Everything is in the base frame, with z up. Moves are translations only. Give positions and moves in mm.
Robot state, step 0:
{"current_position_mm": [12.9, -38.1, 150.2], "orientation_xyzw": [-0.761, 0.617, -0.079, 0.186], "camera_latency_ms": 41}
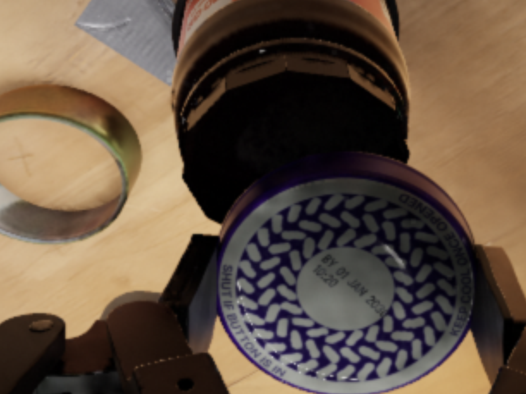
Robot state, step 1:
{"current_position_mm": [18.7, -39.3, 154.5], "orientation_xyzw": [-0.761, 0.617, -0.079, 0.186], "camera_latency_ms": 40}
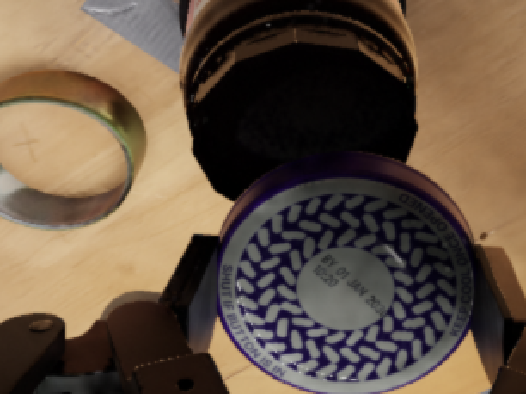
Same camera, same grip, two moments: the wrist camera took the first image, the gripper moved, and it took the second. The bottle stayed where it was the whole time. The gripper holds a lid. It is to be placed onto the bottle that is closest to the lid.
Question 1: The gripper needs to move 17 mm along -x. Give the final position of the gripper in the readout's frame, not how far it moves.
[1.7, -39.3, 154.5]
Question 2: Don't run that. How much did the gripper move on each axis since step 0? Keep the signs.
[5.8, -1.2, 4.3]
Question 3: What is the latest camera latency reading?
40 ms
